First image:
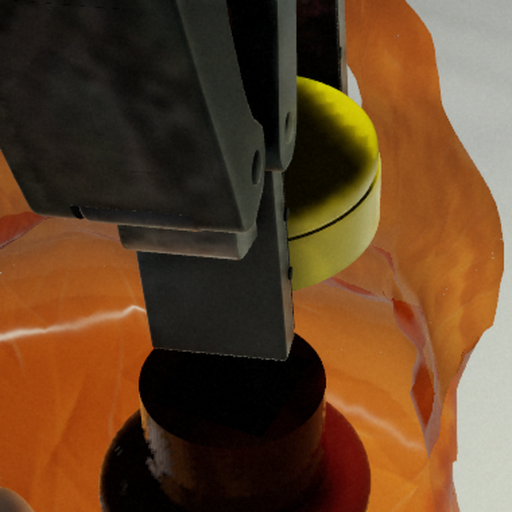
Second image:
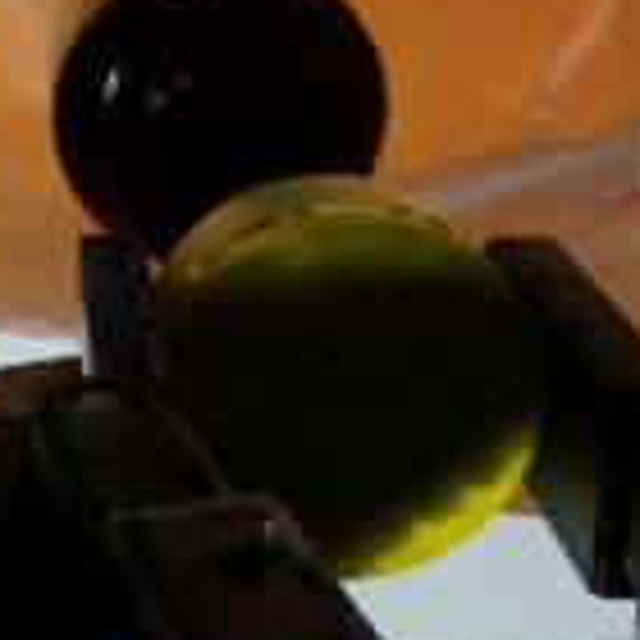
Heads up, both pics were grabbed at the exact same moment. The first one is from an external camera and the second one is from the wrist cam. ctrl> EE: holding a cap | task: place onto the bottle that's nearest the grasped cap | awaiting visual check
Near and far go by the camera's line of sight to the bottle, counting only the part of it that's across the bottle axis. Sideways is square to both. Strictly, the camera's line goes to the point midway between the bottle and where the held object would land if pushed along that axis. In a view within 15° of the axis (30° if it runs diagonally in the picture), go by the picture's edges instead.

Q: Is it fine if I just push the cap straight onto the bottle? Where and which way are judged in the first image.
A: Not yet. Swing the cap's rear end 4° right, pivoting on its leading end. Shift the cap 4.6 mm left. Then push it straight on.
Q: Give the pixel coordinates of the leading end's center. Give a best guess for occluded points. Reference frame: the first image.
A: (256, 214)
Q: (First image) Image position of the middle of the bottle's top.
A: (232, 380)
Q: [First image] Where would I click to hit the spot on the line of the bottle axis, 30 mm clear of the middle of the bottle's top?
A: (228, 249)
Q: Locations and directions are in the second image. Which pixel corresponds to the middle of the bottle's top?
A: (246, 182)
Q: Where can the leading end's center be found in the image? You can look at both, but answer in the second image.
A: (319, 346)
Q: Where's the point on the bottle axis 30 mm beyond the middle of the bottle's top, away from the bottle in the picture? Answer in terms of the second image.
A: (288, 287)
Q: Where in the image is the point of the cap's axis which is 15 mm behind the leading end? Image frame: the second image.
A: (350, 412)
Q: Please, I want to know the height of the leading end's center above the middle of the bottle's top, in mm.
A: 36.0 mm
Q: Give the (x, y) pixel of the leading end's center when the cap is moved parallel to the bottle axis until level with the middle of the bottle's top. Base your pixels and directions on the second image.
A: (264, 211)
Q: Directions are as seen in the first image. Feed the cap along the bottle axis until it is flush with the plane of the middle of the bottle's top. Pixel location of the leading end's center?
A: (259, 373)
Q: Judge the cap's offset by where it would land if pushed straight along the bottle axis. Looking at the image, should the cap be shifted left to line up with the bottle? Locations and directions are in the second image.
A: Yes
